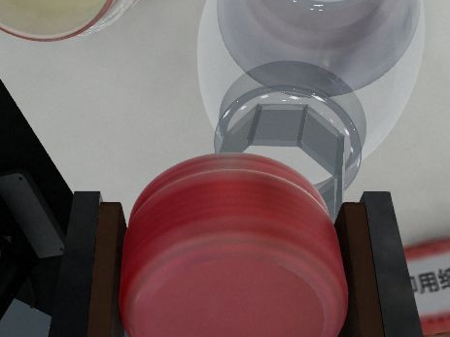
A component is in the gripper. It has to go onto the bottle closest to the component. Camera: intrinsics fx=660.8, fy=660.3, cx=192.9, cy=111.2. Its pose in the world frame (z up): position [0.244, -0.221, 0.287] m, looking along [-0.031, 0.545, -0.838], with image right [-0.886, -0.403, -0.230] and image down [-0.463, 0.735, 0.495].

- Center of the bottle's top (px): (276, 194)
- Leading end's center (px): (228, 233)
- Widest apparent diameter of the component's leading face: 201 px
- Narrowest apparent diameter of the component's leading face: 154 px
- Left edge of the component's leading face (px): (128, 222)
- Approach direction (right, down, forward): [0.23, -0.49, 0.84]
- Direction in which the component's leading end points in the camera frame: [0.01, -0.51, 0.86]
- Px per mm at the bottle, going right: 5.1
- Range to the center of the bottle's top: 13.3 cm
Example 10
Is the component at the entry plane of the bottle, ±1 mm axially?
No
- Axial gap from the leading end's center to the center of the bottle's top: 26.4 mm
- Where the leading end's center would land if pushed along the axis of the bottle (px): (254, 144)
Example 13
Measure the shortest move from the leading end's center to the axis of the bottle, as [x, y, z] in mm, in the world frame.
[-9.2, 8.0, 0.0]
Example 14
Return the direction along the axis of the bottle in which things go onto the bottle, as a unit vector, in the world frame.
[0.00, 0.00, -1.00]
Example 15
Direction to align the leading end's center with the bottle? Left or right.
Right
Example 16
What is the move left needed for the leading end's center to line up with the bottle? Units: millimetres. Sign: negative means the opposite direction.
-6.5
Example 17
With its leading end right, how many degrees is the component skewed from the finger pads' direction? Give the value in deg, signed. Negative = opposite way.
-0.4
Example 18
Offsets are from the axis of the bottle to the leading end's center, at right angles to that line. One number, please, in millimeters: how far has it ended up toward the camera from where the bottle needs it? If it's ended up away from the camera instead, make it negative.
+10.3 mm
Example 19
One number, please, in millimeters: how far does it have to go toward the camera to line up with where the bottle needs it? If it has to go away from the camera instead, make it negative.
-10.3 mm
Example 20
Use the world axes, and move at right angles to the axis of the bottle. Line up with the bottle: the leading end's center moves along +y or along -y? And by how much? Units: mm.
+y, 8.0 mm
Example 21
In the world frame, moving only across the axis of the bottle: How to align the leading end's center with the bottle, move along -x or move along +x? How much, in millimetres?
-x, 9.2 mm
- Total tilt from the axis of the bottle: 12.8°
